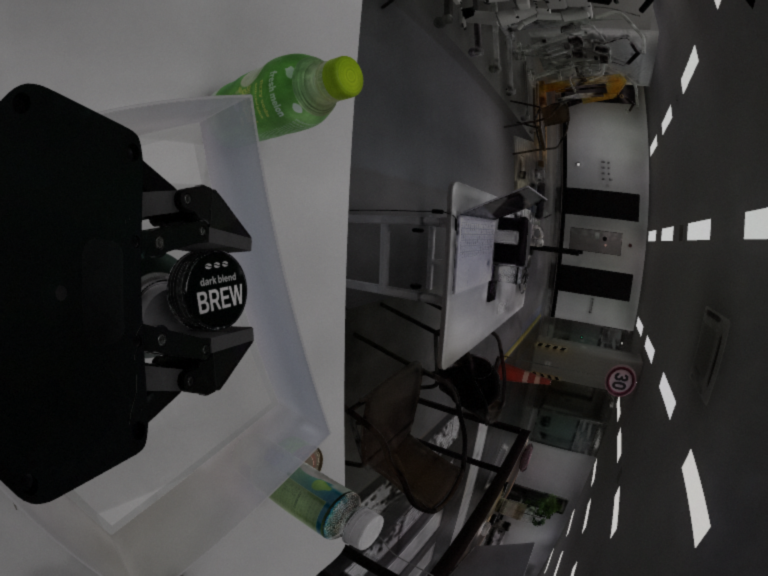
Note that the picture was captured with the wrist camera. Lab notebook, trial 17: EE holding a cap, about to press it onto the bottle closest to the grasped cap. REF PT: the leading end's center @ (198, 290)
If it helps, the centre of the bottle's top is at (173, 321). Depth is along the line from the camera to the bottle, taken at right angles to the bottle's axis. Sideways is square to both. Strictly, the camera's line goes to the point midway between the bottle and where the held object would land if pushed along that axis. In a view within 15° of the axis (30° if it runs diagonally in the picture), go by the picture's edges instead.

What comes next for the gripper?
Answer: Swing the cap's tail end 11.3 degrees toward the bottom of the picture, pivoting on its leading end. Move the cap 19 mm toward the bottom of the picture and 2 mm toward the viewer. Then push it straight on.
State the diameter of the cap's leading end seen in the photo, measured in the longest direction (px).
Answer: 78 px
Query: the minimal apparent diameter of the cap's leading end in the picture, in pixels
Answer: 63 px
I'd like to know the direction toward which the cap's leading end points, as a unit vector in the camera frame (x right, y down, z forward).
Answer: [-0.89, 0.02, 0.46]
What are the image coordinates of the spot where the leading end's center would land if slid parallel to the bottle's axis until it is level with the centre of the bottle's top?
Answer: (192, 288)
